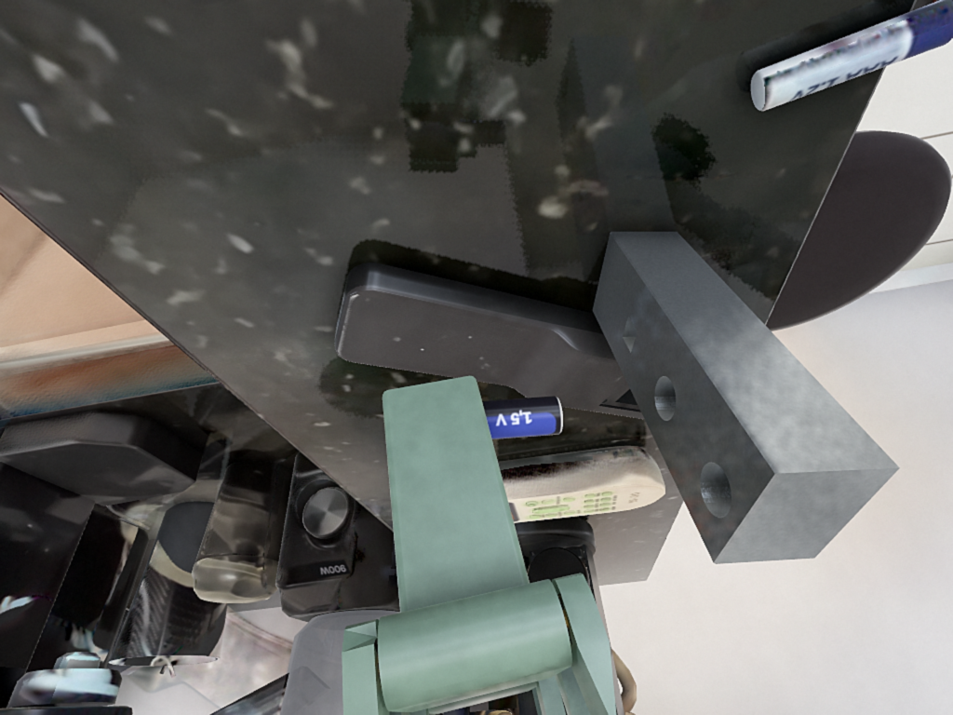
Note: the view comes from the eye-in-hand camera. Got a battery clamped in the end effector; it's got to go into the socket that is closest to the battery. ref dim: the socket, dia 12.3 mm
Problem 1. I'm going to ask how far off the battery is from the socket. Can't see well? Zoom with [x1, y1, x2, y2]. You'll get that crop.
[410, 250, 720, 560]
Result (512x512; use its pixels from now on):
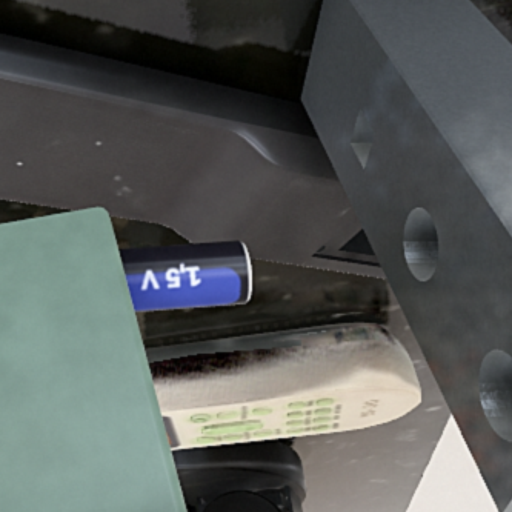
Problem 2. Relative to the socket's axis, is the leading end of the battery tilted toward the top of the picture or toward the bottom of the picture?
Up
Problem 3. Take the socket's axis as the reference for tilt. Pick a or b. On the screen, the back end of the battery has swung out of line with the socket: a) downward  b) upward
a
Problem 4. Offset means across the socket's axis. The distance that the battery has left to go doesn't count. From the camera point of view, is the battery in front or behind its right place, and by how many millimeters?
In front, 1.6 mm
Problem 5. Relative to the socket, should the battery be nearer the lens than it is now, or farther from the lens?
Farther
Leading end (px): x=246, y=271
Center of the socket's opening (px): x=420, y=244
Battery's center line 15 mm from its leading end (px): x=155, y=278
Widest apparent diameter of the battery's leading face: 64 px
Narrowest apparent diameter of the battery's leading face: 13 px
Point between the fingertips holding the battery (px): x=43, y=293
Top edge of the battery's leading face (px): x=244, y=239
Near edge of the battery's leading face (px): x=253, y=271
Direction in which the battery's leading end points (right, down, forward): [1.00, -0.07, 0.04]
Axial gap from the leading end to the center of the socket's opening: 30.3 mm
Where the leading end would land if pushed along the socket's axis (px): x=426, y=265
